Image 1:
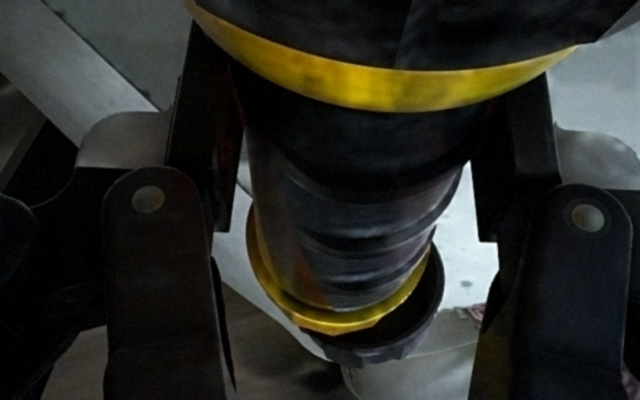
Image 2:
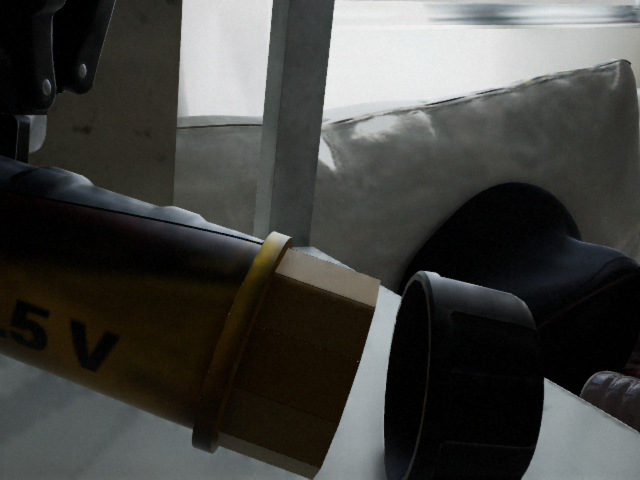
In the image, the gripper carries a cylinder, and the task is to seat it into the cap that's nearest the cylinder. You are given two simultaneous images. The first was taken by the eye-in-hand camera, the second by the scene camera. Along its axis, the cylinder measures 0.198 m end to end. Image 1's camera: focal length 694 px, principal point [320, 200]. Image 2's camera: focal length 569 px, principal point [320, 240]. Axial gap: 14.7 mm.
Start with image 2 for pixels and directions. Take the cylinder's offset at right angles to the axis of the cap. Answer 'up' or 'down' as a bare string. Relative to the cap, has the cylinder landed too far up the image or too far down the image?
down
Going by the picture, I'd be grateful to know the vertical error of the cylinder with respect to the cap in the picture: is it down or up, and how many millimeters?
Down, 1.2 mm
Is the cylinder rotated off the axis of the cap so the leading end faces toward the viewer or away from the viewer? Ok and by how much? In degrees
toward, 1°
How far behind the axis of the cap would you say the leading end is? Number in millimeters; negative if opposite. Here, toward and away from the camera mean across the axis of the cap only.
-9.1
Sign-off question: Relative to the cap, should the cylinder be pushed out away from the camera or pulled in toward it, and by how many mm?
Out away from the camera, 9.1 mm
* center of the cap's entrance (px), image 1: [363, 273]
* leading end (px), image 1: [334, 260]
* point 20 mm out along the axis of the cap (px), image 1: [362, 244]
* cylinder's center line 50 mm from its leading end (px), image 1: [343, 197]
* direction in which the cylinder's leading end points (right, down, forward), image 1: [-0.03, 0.38, 0.92]
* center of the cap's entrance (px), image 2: [403, 377]
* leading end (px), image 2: [346, 374]
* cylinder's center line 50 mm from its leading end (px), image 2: [139, 301]
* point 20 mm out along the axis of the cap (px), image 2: [321, 365]
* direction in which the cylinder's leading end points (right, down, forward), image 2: [0.94, 0.33, -0.04]
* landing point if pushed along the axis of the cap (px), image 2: [411, 383]
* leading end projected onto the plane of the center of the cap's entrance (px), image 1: [336, 281]
